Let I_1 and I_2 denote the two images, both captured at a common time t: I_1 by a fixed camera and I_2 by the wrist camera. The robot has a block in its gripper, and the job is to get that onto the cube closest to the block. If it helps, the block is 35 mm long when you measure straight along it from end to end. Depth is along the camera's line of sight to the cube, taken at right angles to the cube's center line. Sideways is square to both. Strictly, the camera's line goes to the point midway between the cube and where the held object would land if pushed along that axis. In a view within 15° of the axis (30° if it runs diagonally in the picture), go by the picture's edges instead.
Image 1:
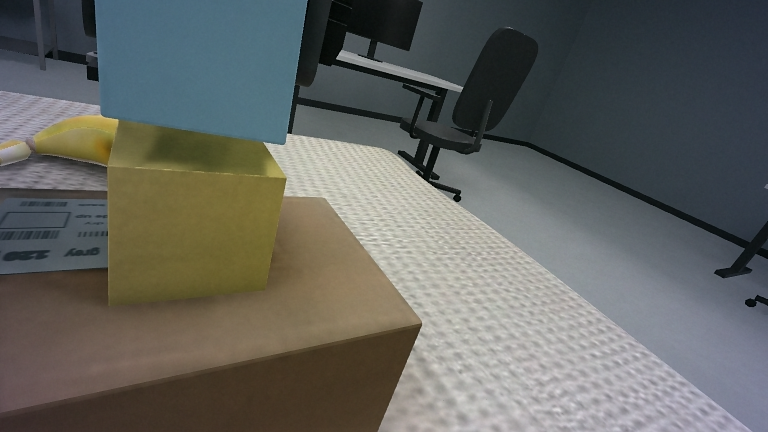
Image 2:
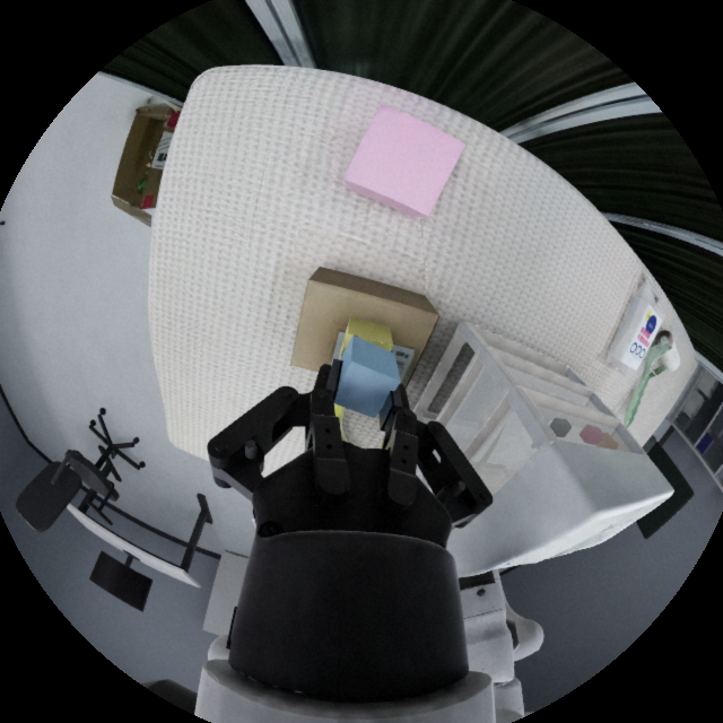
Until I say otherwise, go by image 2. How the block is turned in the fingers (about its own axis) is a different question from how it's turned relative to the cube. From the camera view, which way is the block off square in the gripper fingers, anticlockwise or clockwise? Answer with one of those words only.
clockwise
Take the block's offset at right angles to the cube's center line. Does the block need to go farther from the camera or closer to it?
Farther from the camera, by 2 mm.
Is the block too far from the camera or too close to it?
Too close to the camera, by 2 mm.
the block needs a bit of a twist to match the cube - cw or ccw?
ccw
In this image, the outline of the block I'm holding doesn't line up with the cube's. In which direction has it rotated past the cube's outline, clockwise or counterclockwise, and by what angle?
Clockwise, 10.3°.
